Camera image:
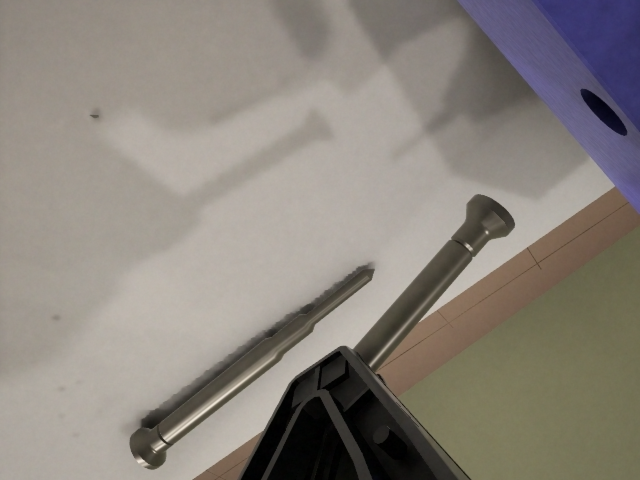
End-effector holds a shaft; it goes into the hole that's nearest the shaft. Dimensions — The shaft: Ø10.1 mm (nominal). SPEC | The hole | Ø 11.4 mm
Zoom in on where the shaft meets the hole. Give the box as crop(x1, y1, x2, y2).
crop(250, 0, 640, 390)
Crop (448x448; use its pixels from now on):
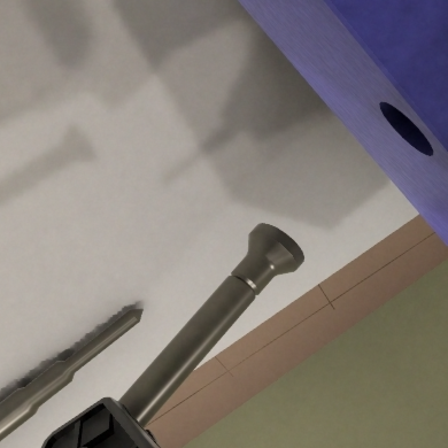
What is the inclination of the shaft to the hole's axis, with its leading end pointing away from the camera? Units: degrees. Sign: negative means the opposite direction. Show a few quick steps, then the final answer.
If it were straight, the shaft would be seen about 90° from end-on
It's seen about 67° from end-on
Its back end leans 90 - 67 = 23° towards the camera, so its leading end points away from the camera
Answer: 23
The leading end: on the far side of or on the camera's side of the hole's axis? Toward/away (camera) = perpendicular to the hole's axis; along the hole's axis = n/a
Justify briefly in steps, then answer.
Leading end at (281, 241), hole at (405, 129)
Gap along the axis ≈ 25.3 mm
Pushed straight in, it lands at (404, 138)
Its miss has a component of 7.7 px away from the camera
Scale that way ≈ 1.51 px/mm
Offset = 7.7 / 1.51 = 5.1 mm
Answer: far side
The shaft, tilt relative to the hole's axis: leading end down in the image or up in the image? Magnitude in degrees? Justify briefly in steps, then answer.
Leading end at (281, 241)
30 mm back along its center line: (169, 370)
If it were straight, that would be at (153, 348)
The difference has a component of 25.3 px down in the image
At about 5.76 px/mm, that's 25.3 / 5.76 = 4.4 mm
Its back end leans asin(4.4 / 30) = 8° that way, so its leading end points up in the image
Answer: up, 8°
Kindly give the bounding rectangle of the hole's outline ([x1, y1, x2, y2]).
[379, 101, 433, 156]
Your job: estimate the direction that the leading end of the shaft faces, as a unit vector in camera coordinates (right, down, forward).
[0.67, -0.72, 0.16]
